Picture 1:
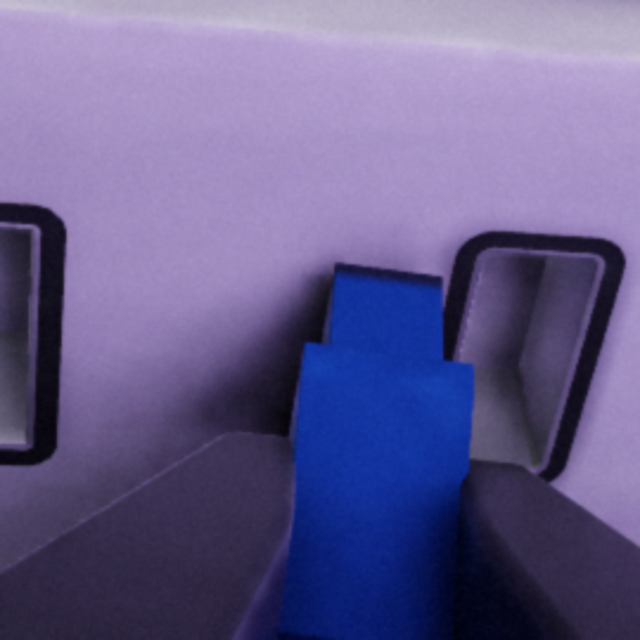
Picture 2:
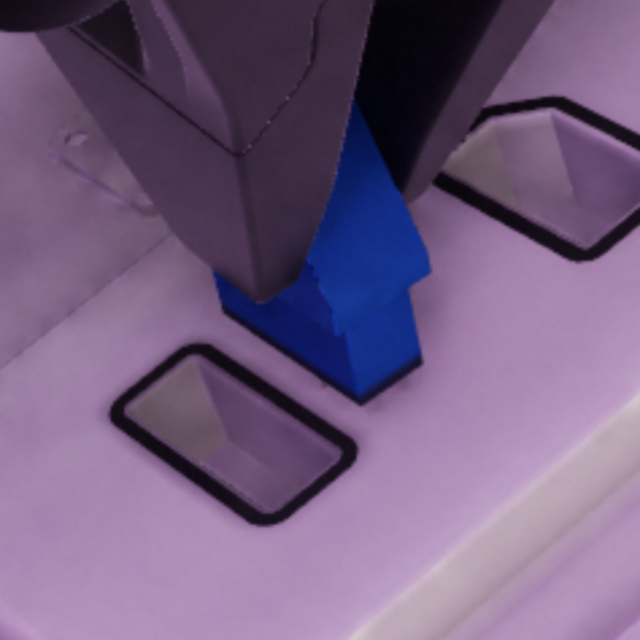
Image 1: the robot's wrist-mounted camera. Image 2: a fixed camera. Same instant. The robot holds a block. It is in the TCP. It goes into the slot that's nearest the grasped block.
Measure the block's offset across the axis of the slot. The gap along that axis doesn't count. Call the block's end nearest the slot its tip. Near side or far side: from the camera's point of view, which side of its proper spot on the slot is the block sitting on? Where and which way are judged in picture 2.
Far side
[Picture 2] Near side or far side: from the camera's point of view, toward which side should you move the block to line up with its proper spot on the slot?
Near side
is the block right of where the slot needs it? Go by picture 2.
yes
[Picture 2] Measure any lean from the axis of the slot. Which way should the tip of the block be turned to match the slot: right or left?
Right
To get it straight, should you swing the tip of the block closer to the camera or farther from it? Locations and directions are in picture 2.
farther
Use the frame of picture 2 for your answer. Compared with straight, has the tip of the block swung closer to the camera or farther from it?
closer
